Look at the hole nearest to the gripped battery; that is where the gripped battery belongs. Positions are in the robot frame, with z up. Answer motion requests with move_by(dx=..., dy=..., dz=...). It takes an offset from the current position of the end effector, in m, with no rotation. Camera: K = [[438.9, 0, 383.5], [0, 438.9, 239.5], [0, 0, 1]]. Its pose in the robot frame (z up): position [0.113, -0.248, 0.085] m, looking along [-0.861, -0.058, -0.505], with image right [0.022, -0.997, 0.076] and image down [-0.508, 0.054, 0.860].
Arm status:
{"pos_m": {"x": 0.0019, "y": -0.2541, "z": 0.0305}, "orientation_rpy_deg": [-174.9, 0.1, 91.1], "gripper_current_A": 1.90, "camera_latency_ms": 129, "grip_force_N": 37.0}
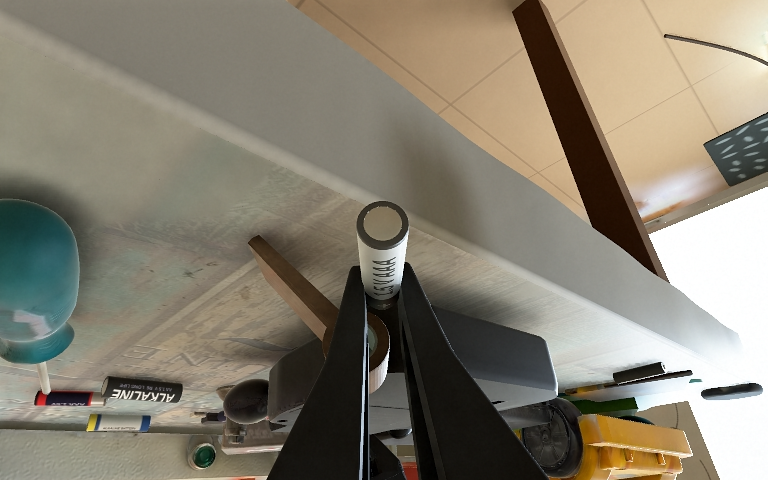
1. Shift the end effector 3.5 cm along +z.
move_by(dx=0.0000, dy=0.0000, dz=0.0350)
